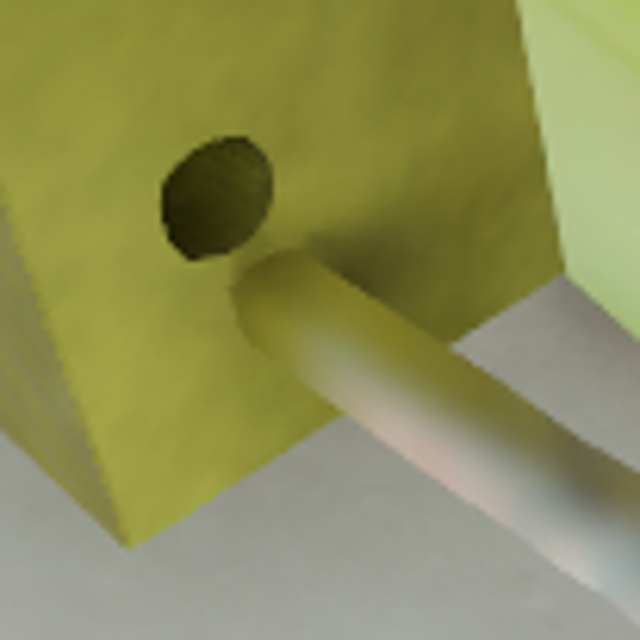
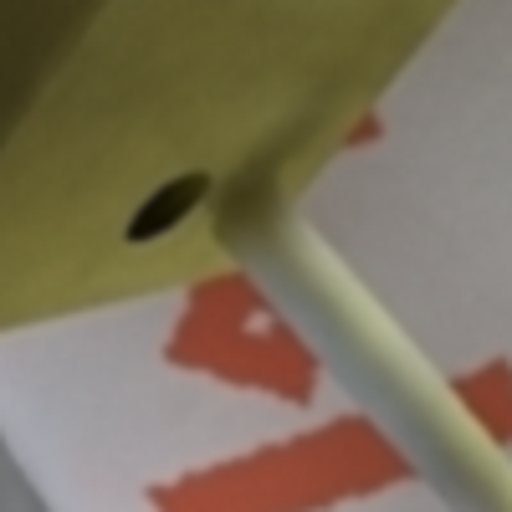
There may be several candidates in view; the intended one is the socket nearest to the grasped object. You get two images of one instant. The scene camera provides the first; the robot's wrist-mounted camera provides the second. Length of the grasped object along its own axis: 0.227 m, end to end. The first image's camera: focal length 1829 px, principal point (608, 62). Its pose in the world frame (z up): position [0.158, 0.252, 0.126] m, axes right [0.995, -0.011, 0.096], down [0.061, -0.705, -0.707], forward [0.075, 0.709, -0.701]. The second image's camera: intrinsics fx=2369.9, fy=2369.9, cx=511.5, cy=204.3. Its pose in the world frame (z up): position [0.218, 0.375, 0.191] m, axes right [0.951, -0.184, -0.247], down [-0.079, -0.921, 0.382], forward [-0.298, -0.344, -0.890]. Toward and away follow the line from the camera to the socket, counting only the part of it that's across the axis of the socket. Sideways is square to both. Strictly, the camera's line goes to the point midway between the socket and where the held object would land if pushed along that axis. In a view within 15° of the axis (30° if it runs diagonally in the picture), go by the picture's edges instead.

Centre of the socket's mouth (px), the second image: (167, 207)
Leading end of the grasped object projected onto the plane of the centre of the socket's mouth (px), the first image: (253, 283)
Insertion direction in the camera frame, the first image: [-0.67, -0.28, 0.69]
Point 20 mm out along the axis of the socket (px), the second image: (340, 415)
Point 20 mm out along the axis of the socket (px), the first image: (426, 332)
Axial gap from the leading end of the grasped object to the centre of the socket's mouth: 1.4 mm
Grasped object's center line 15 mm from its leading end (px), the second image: (365, 352)
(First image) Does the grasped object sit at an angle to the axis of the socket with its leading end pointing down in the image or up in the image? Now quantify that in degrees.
0°
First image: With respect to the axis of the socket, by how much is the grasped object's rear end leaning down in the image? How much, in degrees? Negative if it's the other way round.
0
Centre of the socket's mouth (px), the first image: (217, 198)
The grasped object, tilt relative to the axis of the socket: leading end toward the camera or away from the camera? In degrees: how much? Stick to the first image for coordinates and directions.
0°
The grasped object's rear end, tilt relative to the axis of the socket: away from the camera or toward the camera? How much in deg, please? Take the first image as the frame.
0°
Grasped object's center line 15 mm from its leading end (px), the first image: (419, 396)
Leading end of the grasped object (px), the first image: (266, 291)
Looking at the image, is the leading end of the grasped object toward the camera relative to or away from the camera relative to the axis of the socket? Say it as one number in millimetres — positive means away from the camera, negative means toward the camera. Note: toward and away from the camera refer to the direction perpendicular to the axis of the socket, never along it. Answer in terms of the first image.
+5.8
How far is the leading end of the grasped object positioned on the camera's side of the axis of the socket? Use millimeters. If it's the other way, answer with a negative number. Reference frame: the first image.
-5.8
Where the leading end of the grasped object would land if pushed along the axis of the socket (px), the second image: (226, 189)
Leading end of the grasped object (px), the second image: (238, 202)
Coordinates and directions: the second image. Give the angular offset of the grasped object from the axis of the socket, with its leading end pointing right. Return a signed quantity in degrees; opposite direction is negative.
0
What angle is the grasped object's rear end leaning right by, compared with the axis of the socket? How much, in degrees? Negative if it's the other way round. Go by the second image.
0
